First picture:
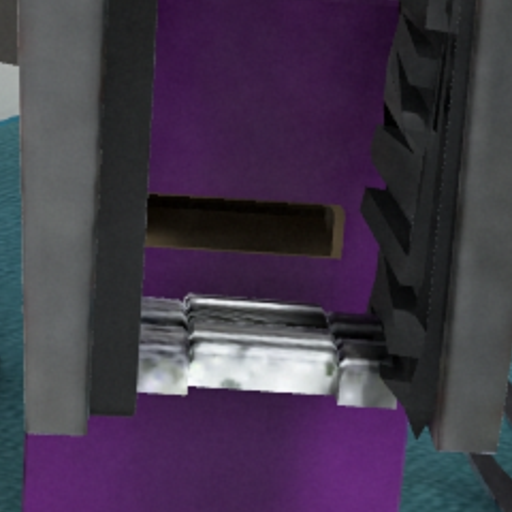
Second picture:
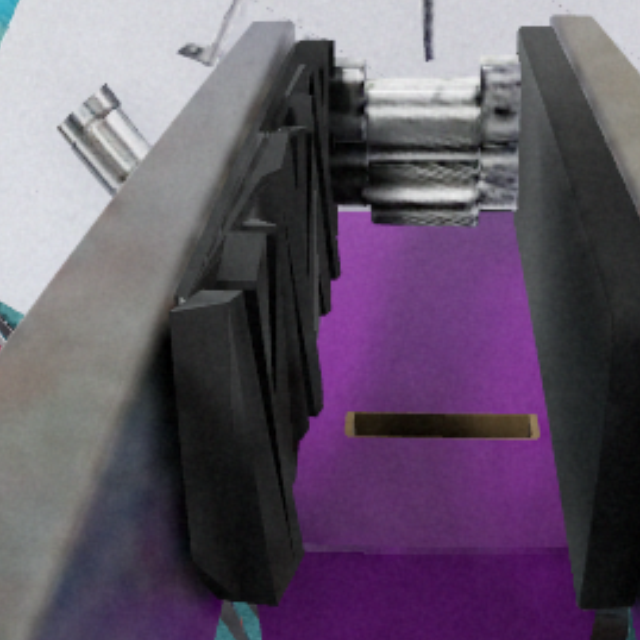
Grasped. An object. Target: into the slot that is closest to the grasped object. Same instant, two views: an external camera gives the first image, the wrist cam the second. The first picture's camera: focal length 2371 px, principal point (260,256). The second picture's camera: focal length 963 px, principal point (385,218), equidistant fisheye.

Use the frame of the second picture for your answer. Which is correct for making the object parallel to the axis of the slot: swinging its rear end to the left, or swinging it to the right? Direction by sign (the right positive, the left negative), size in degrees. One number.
1
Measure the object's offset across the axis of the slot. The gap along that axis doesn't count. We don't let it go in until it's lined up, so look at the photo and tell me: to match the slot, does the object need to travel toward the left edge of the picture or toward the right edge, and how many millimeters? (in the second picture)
Toward the right edge, 2 mm
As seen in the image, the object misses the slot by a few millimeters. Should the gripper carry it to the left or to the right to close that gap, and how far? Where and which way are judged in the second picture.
To the right, 2 mm
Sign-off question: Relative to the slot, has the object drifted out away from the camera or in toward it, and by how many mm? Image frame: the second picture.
In toward the camera, 2 mm
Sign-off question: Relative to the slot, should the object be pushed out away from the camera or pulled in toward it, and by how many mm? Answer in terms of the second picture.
Out away from the camera, 2 mm
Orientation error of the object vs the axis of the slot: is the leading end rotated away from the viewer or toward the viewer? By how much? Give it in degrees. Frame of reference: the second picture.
away, 6°
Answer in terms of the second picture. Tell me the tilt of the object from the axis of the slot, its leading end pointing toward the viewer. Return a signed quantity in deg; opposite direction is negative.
-6
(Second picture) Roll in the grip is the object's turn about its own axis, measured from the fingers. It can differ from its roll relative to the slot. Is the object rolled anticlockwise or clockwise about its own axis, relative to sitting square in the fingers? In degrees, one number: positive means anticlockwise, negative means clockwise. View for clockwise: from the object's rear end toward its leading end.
-1
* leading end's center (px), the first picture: (251,312)
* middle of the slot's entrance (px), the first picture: (217,224)
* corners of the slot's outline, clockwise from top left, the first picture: (103,191), (335,206), (331,256), (100,241)
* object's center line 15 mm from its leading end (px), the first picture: (262,375)
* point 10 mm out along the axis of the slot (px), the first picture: (219,267)
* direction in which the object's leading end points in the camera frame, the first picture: [-0.05, -0.25, 0.97]
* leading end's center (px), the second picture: (425,222)
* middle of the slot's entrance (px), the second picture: (441,425)
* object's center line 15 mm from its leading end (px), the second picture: (423,68)
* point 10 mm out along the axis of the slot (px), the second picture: (444,344)
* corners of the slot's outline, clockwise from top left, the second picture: (354,412), (529,414), (532,437), (351,435)
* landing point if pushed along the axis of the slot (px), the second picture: (422,436)
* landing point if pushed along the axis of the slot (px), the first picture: (244,203)
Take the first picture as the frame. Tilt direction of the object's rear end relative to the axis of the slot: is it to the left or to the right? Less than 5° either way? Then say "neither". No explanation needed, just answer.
neither
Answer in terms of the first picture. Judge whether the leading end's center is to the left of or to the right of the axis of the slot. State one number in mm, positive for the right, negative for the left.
2
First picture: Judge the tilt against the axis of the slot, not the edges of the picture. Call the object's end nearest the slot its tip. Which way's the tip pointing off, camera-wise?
Away from the camera.
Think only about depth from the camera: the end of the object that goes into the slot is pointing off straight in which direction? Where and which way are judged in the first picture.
Away from the camera
